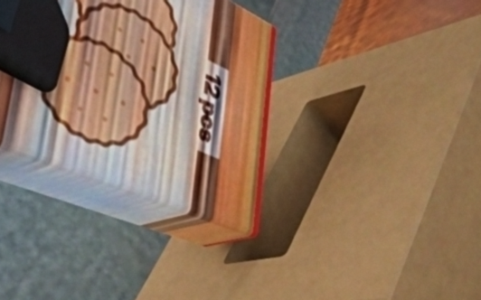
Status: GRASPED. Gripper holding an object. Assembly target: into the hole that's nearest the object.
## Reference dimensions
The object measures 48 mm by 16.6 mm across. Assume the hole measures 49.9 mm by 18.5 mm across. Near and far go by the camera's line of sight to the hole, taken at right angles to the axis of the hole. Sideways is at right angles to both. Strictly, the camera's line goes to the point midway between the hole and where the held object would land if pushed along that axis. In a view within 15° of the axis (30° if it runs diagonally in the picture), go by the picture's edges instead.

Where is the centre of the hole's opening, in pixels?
(297, 170)

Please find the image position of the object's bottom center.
(242, 136)

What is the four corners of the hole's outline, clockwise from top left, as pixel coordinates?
(306, 101), (367, 83), (285, 256), (221, 264)

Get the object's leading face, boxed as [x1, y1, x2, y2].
[205, 26, 278, 248]

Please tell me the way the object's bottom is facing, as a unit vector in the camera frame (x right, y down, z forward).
[0.69, 0.27, 0.68]

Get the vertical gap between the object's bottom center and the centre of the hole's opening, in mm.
13

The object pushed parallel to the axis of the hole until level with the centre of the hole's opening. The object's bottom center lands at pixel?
(277, 175)

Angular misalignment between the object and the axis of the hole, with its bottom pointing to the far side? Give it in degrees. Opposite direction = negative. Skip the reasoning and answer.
16

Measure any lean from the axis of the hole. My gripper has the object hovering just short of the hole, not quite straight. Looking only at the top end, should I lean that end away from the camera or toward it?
Away from the camera.

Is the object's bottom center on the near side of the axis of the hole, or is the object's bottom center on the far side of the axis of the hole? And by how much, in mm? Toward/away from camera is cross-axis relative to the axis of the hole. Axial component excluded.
4 mm to the far side

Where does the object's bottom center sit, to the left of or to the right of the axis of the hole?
left

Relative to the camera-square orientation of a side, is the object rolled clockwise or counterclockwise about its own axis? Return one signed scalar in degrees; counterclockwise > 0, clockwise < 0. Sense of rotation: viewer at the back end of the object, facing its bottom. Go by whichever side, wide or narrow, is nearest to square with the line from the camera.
29

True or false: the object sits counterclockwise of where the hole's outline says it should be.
True.

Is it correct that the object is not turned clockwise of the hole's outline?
Yes

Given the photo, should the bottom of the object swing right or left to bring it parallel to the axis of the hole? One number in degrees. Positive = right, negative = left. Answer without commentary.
-19
